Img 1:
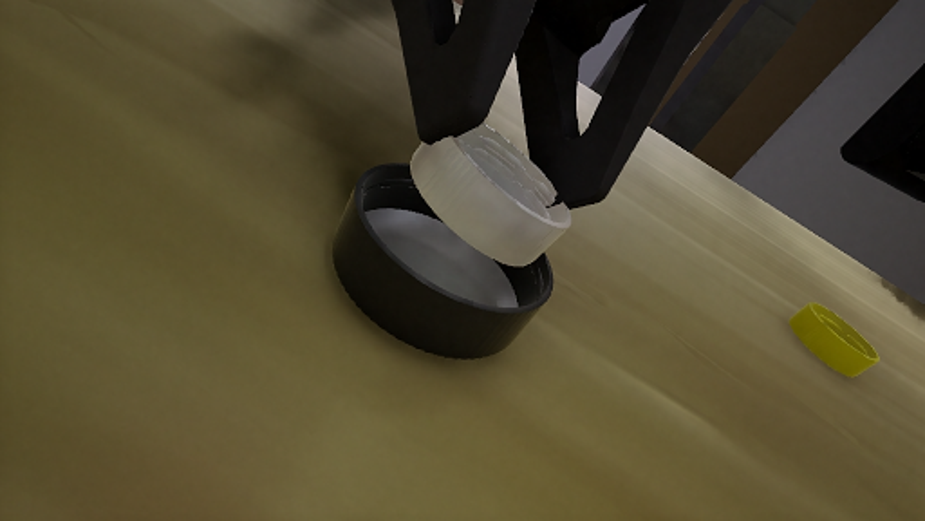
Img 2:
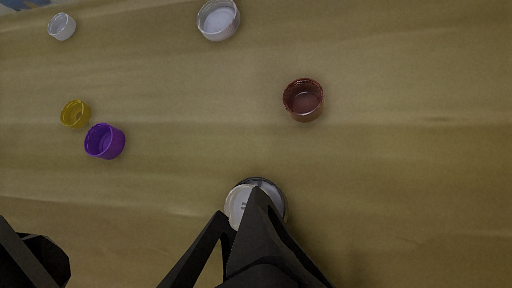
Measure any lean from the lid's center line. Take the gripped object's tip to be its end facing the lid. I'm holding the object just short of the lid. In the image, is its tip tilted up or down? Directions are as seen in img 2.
Up
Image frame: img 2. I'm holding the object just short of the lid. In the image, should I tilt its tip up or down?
Down
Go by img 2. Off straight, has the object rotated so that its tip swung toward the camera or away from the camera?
Toward the camera
